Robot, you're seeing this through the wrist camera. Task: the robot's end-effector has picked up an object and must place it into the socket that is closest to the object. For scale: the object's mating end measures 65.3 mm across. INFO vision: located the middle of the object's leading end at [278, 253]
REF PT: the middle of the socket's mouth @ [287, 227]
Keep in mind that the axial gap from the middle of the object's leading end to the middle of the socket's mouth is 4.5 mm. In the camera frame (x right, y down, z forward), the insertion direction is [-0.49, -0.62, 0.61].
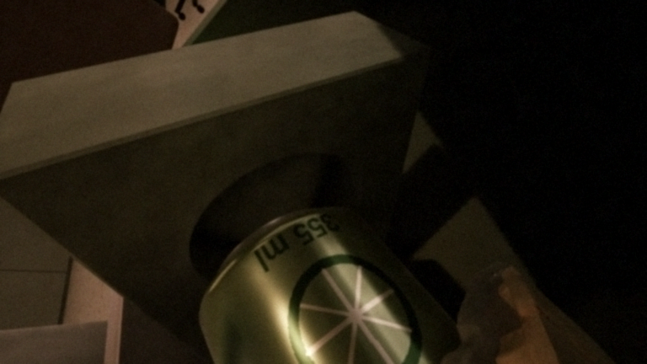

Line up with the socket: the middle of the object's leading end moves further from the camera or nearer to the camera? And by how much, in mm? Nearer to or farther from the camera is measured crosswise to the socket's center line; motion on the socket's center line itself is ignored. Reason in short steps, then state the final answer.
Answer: Leading end at [278, 253], socket at [287, 227]
Gap along the axis ≈ 4.5 mm
Pushed straight in, it lands at [274, 244]
Its miss has a component of 8.2 px further from the camera
Scale that way ≈ 1.45 px/mm
Offset = 8.2 / 1.45 = 5.7 mm
So: nearer, 5.7 mm

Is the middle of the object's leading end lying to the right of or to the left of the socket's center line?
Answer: left

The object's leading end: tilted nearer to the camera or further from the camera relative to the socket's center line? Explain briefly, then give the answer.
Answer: Leading end at [278, 253]
30 mm back along its center line: [323, 324]
If it were straight, that would be at [315, 327]
The difference has a component of 3.1 px further from the camera
At about 0.94 px/mm, that's 3.1 / 0.94 = 3.3 mm
Its back end leans asin(3.3 / 30) = 6° that way, so its leading end points nearer to the camera
So: nearer

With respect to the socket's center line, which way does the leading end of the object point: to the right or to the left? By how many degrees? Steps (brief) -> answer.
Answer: Leading end at [278, 253]
30 mm back along its center line: [323, 324]
If it were straight, that would be at [315, 327]
The difference has a component of 7.5 px to the right
At about 3.23 px/mm, that's 7.5 / 3.23 = 2.3 mm
Its back end leans asin(2.3 / 30) = 4° that way, so its leading end points to the left
So: left, 4°
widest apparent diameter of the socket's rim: 190 px
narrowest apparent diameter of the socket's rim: 109 px
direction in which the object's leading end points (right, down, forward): [-0.56, -0.65, 0.51]
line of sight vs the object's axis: 65°
